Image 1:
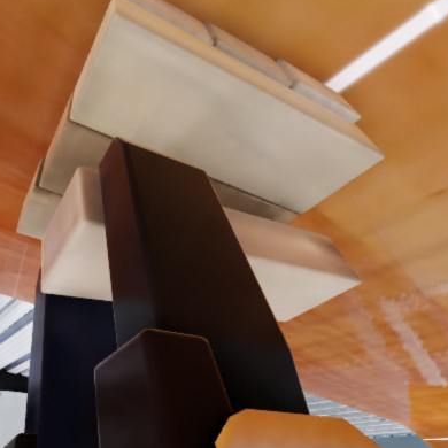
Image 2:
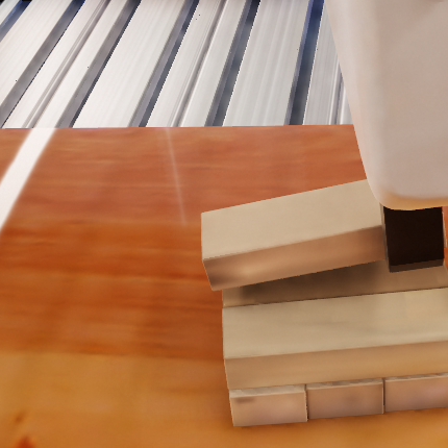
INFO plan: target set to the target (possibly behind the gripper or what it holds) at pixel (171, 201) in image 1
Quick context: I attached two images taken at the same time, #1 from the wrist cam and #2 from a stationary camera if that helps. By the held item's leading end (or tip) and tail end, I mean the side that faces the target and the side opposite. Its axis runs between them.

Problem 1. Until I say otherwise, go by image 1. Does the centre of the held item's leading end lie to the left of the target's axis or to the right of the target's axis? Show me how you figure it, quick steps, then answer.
Leading end at (194, 236), target at (171, 201)
Gap along the axis ≈ 14.1 mm
Pushed straight on, it lands at (186, 198)
Its miss has a component of 14.6 px to the right
Scale that way ≈ 3.55 px/mm
Offset = 14.6 / 3.55 = 4.1 mm
=> Right
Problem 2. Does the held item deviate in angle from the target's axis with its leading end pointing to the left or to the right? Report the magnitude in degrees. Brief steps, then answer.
Leading end at (194, 236)
10 mm back along its center line: (208, 269)
If it were straight, that would be at (202, 270)
The difference has a component of 6.1 px to the right
At about 4.42 px/mm, that's 6.1 / 4.42 = 1.4 mm
Its tail end leans asin(1.4 / 10) = 8° that way, so its leading end points to the left
=> 8 degrees left
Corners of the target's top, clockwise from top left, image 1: (66, 119), (302, 215), (241, 256), (36, 188)
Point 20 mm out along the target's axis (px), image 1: (182, 259)
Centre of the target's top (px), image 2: (332, 273)
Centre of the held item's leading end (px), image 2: (323, 246)
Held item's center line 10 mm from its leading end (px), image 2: (317, 223)
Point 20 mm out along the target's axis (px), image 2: (329, 225)
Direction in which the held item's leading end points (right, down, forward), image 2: [0.27, 0.76, 0.59]
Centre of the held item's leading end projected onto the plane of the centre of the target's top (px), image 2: (324, 279)
